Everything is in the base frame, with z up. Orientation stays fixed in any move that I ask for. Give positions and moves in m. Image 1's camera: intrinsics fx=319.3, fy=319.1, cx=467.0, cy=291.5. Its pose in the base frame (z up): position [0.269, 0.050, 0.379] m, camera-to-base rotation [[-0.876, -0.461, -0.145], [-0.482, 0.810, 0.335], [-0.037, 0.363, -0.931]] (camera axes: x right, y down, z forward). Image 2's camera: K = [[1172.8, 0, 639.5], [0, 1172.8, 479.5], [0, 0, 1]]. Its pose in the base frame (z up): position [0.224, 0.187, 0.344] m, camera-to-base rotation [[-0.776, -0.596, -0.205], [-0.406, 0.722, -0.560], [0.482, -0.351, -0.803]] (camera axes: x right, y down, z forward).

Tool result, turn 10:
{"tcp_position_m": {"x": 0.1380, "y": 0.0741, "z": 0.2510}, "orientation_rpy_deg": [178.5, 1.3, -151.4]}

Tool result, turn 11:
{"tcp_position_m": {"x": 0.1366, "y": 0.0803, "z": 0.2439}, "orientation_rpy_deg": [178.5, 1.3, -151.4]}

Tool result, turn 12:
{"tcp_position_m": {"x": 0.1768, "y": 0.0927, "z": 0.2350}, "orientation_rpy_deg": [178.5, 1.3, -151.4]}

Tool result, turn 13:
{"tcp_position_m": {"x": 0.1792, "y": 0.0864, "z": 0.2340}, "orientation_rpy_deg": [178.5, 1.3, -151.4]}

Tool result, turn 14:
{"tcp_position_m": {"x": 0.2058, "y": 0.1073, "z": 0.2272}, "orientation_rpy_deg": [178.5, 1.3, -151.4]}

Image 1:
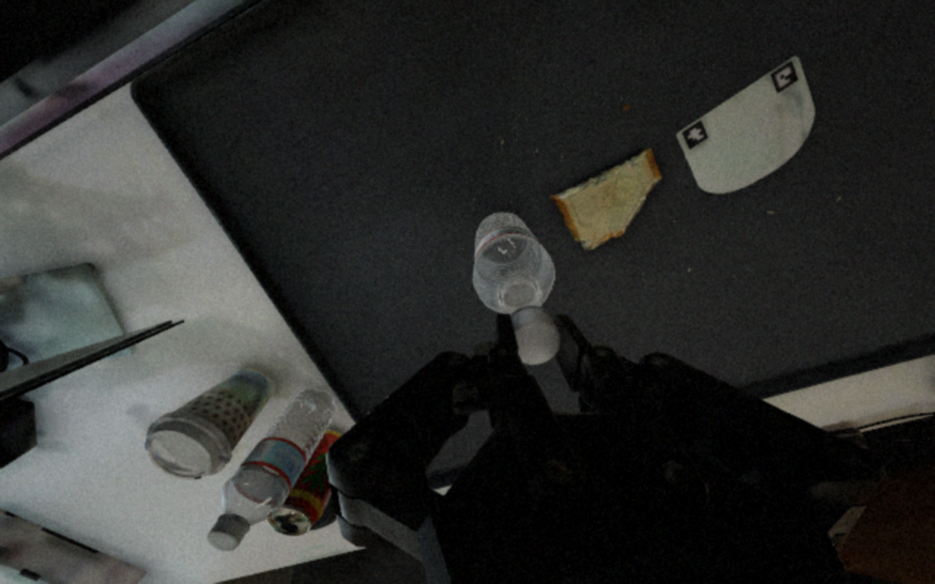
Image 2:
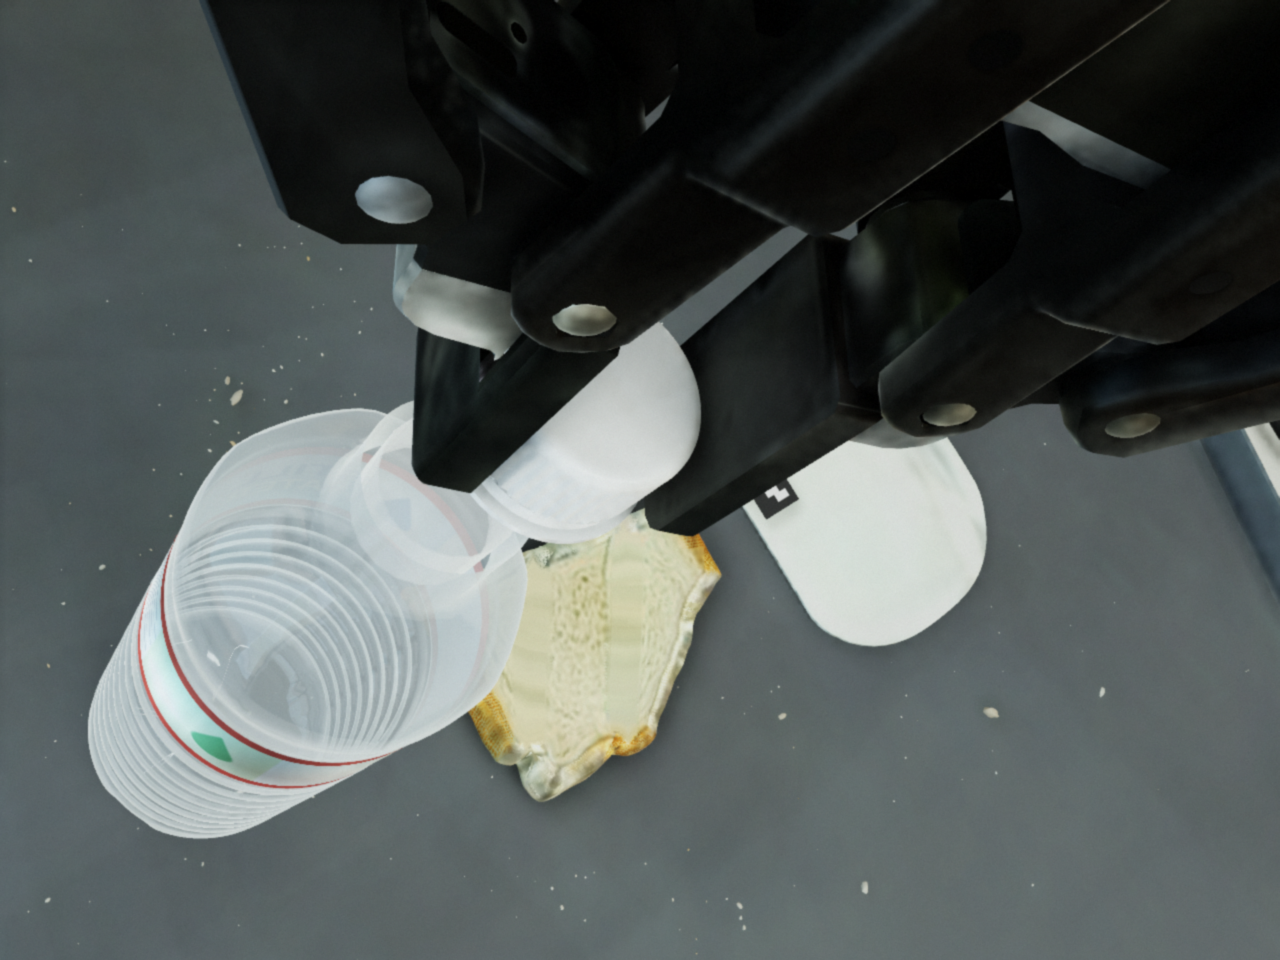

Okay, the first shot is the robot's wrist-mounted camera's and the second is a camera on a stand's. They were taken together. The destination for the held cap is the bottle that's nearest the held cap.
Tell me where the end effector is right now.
{"x": 0.2058, "y": 0.1073, "z": 0.2272}

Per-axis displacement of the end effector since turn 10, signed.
{"x": 0.0678, "y": 0.0332, "z": -0.0238}

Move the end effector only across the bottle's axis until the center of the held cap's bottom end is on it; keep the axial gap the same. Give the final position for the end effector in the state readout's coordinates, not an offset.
{"x": 0.2095, "y": 0.1044, "z": 0.2272}
